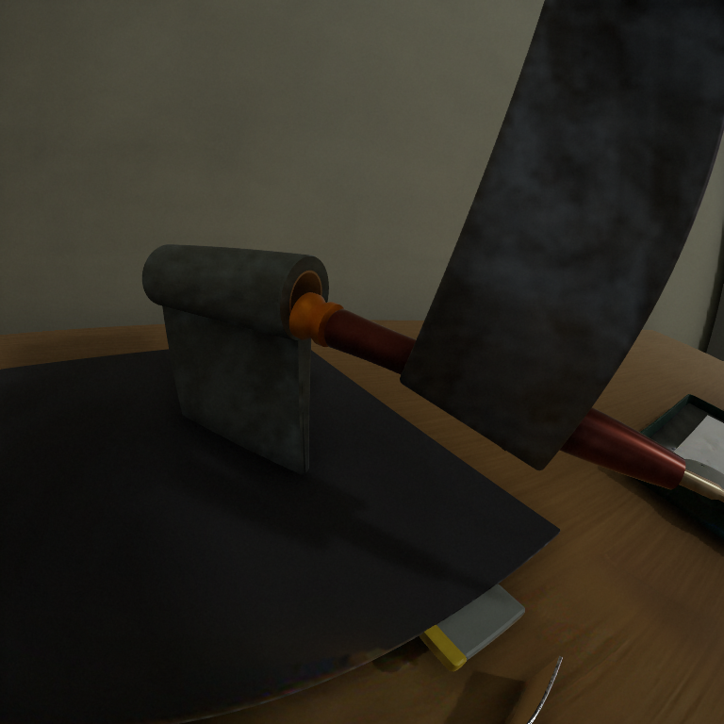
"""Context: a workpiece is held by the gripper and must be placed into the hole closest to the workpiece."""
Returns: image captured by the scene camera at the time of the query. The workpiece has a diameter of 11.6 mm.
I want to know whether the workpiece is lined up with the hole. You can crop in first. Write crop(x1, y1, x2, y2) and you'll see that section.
crop(210, 180, 470, 440)
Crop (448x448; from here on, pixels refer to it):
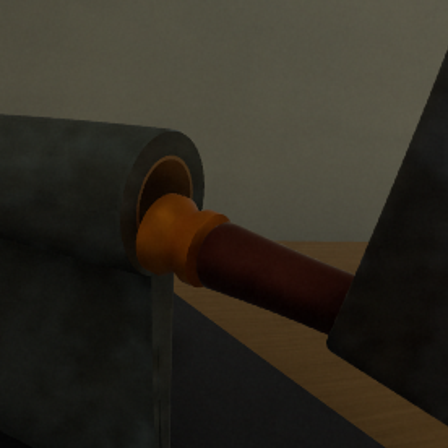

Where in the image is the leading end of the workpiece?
[160, 231]

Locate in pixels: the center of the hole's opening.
[166, 204]

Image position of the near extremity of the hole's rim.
[140, 198]

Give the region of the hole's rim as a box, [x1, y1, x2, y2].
[138, 159, 190, 248]

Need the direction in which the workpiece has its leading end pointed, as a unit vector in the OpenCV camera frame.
[-0.83, -0.37, 0.42]

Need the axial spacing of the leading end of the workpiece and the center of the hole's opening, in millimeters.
2.3

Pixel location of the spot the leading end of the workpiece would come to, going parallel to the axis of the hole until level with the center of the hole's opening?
[148, 228]

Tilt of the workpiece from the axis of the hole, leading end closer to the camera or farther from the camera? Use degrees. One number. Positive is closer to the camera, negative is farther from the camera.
-4

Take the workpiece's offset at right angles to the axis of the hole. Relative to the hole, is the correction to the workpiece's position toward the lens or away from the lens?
Away from the lens

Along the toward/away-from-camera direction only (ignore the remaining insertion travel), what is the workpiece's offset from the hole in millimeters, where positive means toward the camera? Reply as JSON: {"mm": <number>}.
{"mm": 3.3}

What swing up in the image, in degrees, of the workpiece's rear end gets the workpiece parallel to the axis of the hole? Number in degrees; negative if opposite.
7

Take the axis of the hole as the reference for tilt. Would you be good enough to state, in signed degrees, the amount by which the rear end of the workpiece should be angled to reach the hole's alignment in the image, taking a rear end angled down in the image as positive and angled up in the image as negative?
-7°
